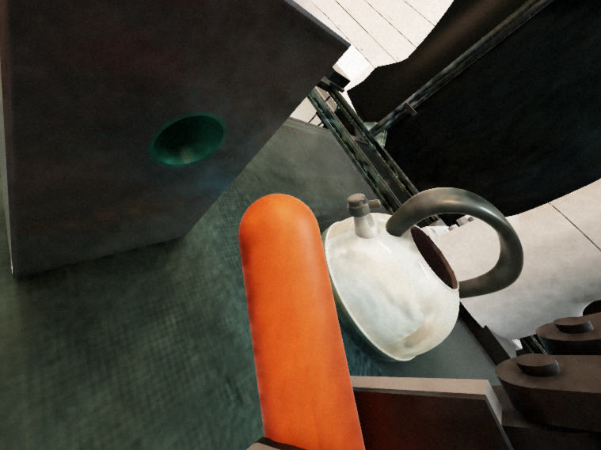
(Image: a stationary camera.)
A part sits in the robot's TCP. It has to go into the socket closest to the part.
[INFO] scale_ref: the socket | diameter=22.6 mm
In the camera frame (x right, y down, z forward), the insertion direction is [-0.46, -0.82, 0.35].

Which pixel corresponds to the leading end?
(271, 194)
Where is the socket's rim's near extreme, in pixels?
(176, 121)
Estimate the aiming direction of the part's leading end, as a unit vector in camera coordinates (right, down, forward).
[-0.15, -0.96, 0.24]
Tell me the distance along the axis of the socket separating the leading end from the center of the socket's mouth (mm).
29.8 mm
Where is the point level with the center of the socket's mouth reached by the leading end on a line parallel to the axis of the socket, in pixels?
(222, 107)
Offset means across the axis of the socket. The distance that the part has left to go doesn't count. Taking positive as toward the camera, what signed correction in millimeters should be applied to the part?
-8.2 mm
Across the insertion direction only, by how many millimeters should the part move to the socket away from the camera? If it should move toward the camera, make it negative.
+8.2 mm
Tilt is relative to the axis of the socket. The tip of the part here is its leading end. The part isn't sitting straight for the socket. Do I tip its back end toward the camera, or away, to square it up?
Toward
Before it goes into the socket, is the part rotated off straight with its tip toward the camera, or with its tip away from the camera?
It's rotated with its tip toward the camera.
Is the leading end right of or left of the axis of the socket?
right
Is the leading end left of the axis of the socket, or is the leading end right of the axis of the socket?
right
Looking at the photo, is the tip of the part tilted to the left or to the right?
To the right.
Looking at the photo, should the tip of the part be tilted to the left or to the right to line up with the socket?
To the left.
